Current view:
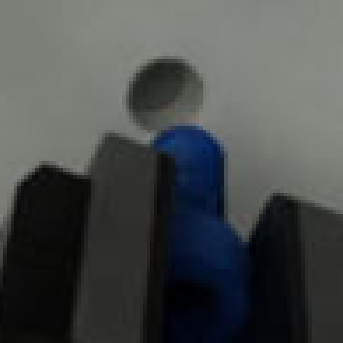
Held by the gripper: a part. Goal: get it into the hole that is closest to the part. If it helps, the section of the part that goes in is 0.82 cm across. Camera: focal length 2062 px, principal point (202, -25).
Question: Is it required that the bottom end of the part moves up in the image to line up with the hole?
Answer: yes
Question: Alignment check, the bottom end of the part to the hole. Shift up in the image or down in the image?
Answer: up
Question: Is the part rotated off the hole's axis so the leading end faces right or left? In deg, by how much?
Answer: right, 13°
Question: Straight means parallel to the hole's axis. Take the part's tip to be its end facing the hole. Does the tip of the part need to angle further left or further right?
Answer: Further left
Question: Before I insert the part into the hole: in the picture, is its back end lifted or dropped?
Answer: Dropped
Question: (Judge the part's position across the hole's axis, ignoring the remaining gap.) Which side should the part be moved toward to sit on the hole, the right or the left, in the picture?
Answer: right
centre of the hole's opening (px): (166, 97)
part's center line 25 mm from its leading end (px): (183, 290)
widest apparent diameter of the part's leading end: 77 px
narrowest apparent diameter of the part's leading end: 65 px
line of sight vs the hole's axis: 20°
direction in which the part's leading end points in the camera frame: [0.00, -0.44, 0.90]
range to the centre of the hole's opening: 23.8 cm
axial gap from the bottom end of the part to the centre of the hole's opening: 16.7 mm
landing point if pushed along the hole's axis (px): (154, 112)
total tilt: 19°
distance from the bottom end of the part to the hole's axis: 2.3 mm
